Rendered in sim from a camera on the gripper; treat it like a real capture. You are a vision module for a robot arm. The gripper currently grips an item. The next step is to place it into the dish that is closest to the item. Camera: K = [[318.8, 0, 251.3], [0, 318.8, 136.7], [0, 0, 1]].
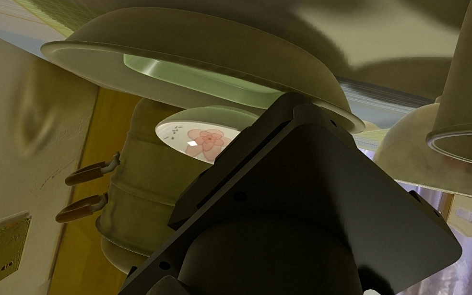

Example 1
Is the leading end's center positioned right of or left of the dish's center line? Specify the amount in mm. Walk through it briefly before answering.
Leading end at (235, 122), dish at (212, 102)
Gap along the axis ≈ 10.5 mm
Pushed straight in, it lands at (238, 108)
Its miss has a component of 26.7 px right
Scale that way ≈ 1.4 px/mm
Offset = 26.7 / 1.4 = 19.1 mm
Answer: 19.1 mm right
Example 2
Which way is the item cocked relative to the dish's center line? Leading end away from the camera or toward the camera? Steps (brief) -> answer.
If it were straight, the item would be seen about 86° from end-on
It's seen about 70° from end-on
Its tail end leans 86 - 70 = 16° toward the camera, so its leading end points away from the camera
Answer: away
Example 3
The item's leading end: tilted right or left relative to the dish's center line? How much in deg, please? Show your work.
Leading end at (235, 122)
10 mm back along its center line: (231, 135)
If it were straight, that would be at (232, 136)
The difference has a component of 0.6 px left
At about 1.42 px/mm, that's 0.6 / 1.42 = 0.4 mm
Its tail end leans asin(0.4 / 10) = 2° that way, so its leading end points right
Answer: 2 degrees right
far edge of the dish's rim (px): (213, 114)
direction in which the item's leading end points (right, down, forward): [0.22, -0.92, 0.32]
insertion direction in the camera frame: [0.22, -0.98, 0.04]
